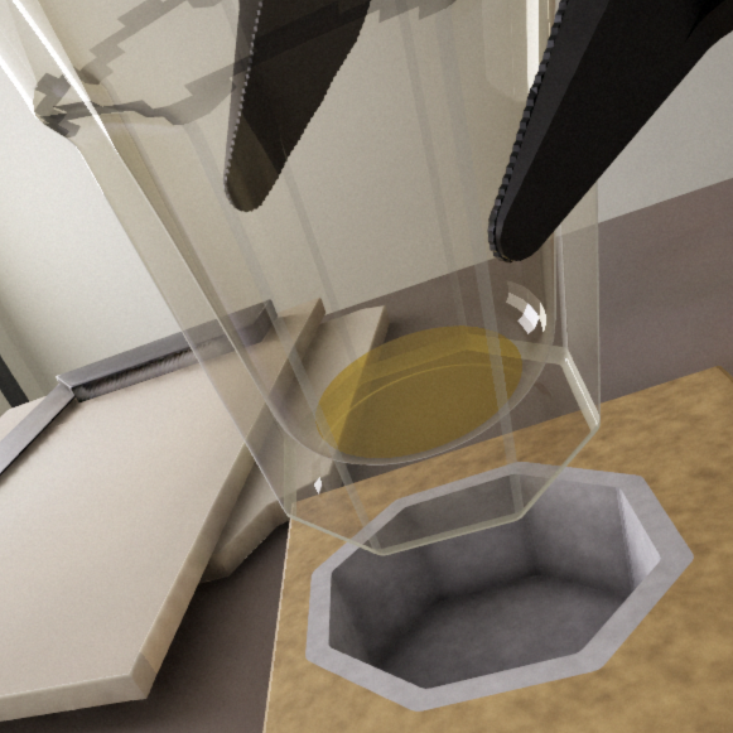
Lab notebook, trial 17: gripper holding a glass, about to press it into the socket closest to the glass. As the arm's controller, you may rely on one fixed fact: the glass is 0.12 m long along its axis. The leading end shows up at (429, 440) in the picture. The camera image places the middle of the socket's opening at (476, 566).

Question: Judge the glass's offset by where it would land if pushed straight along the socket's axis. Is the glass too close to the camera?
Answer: No.

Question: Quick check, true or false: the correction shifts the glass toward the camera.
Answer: True

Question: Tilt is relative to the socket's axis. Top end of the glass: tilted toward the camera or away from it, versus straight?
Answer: Toward

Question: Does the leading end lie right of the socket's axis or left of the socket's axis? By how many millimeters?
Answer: Left, 1.7 mm

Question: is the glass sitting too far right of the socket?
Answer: no

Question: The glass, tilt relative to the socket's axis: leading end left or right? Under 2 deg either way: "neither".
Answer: neither

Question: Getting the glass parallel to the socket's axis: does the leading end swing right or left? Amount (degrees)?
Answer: Right, 1 deg
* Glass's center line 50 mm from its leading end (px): (355, 177)
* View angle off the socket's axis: 55 deg

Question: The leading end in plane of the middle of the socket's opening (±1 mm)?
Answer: No
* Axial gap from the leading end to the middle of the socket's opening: 23.7 mm
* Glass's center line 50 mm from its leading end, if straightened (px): (344, 166)
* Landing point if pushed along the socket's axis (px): (458, 536)
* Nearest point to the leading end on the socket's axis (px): (446, 466)
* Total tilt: 11 deg
